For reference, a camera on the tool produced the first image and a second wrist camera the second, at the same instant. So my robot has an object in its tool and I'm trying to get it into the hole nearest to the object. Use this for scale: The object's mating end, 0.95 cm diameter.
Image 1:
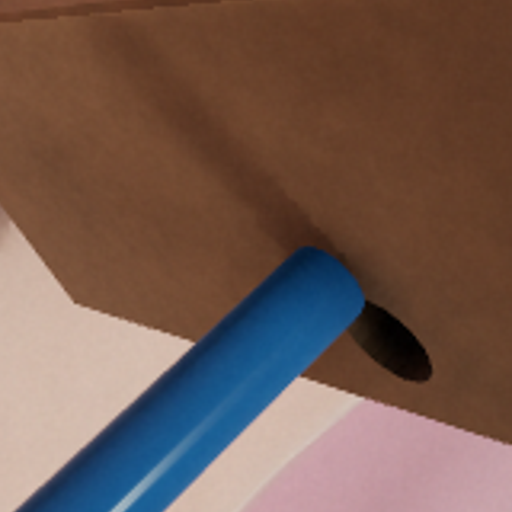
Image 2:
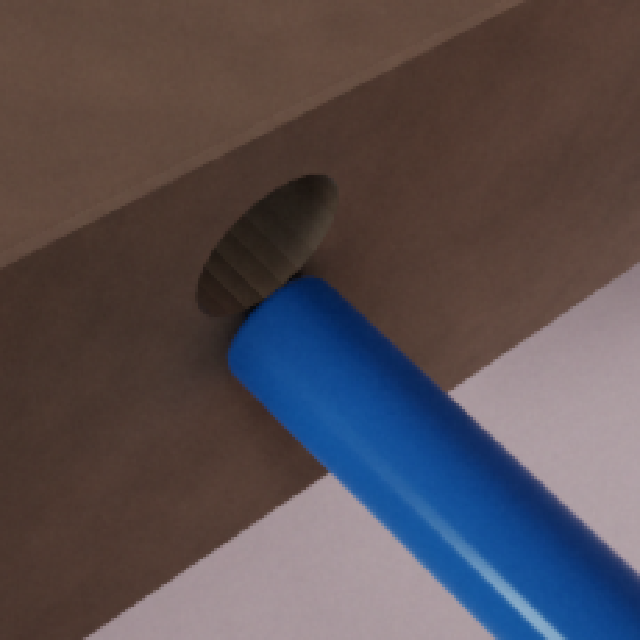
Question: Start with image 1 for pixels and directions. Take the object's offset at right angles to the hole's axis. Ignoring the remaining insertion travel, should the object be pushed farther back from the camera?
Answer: Yes.
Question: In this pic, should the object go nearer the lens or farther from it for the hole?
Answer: Farther
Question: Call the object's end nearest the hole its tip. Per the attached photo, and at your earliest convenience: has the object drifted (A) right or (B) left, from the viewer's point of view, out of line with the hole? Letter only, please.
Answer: B
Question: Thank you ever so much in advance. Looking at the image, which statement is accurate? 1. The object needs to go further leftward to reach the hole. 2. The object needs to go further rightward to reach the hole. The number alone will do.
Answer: 2
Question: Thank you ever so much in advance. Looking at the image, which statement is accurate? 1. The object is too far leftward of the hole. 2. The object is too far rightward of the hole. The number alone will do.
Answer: 1
